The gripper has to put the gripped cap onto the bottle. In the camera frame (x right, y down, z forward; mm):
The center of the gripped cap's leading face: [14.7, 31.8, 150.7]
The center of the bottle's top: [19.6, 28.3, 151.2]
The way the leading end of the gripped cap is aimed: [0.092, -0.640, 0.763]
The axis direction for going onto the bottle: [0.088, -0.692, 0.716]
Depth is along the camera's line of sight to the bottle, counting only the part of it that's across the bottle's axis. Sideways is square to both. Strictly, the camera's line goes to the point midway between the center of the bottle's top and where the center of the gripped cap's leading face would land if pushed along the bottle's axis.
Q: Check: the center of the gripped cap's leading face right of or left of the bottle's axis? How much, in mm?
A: 4.8 mm left

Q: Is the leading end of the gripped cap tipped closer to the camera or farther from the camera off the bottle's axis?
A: farther

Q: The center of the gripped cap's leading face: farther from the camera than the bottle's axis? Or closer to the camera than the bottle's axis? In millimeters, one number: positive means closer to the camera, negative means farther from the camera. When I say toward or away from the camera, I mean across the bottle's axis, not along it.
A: -1.9

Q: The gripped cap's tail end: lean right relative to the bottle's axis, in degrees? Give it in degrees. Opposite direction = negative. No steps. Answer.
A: 0
